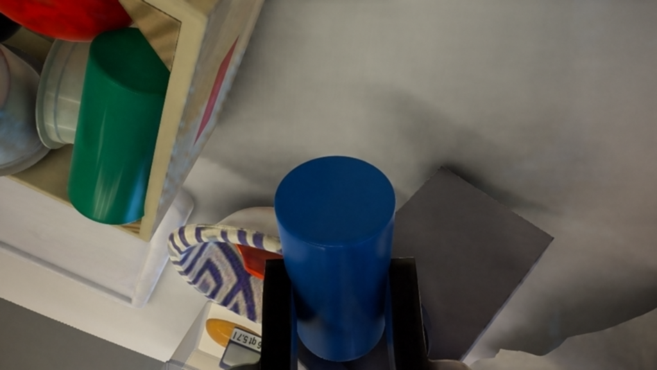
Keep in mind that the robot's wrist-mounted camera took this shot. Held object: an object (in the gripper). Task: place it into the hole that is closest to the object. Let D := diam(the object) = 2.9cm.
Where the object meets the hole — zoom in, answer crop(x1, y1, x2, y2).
crop(190, 40, 520, 370)
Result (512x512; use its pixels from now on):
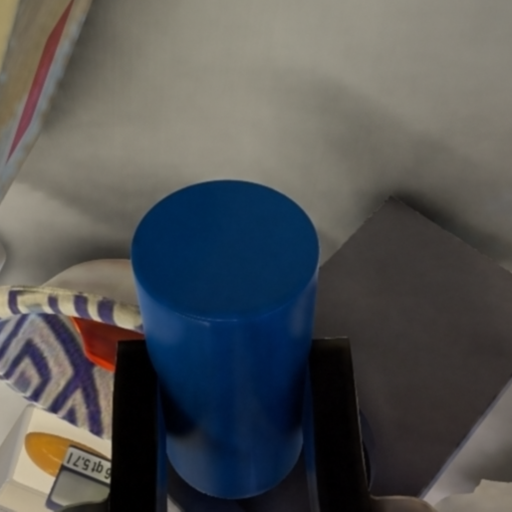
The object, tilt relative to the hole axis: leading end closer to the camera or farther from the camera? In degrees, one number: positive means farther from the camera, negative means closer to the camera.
-9
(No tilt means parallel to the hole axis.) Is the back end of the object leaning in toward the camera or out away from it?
away
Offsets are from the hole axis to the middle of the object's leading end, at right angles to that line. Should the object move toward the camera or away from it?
toward
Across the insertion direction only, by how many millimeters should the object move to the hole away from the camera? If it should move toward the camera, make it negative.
-1.7 mm
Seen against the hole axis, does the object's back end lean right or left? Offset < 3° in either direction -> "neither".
neither
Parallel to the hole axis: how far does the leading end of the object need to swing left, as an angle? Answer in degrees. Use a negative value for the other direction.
-1
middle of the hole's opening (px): [296, 449]
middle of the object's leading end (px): [233, 432]
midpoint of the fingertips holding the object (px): [230, 360]
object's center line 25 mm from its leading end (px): [230, 367]
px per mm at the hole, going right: 4.7
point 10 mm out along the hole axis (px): [298, 434]
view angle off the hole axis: 18°
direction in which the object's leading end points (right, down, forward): [0.04, 0.69, 0.73]
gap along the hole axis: 5.7 mm
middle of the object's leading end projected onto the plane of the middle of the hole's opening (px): [234, 441]
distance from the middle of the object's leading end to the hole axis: 13.4 mm
